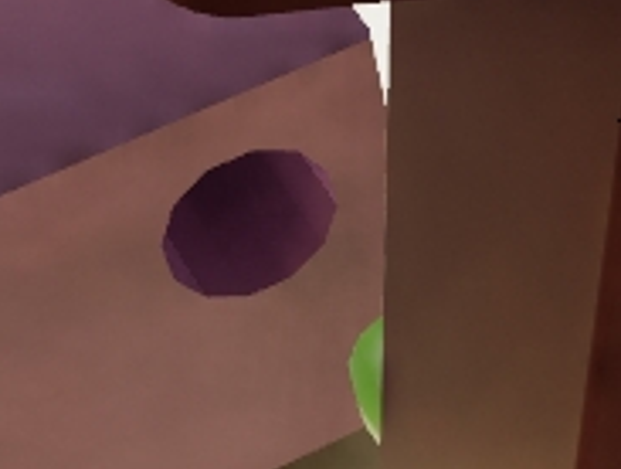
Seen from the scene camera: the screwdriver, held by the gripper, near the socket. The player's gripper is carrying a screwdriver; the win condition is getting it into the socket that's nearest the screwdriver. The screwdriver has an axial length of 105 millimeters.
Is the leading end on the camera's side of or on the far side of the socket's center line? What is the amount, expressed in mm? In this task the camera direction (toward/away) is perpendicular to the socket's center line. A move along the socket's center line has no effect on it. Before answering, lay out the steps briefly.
Leading end at (404, 347), socket at (251, 225)
Gap along the axis ≈ 7.4 mm
Pushed straight in, it lands at (358, 279)
Its miss has a component of 103.4 px away from the camera
Scale that way ≈ 9.79 px/mm
Offset = 103.4 / 9.79 = 10.6 mm
=> Far side, 10.6 mm
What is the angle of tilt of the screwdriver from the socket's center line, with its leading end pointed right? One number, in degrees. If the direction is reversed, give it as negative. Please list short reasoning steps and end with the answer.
Leading end at (404, 347)
10 mm back along its center line: (458, 444)
If it were straight, that would be at (470, 443)
The difference has a component of 10.8 px left
At about 14.3 px/mm, that's 10.8 / 14.3 = 0.8 mm
Its tail end leans asin(0.8 / 10) = 5° that way, so its leading end points right
=> 5
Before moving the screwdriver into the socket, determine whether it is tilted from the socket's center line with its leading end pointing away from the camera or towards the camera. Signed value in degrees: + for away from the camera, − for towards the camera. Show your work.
If it were straight, the screwdriver would be seen about 52° from end-on
It's seen about 49° from end-on
Its tail end leans 52 - 49 = 3° towards the camera, so its leading end points away from the camera
=> 3
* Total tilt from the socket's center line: 6°
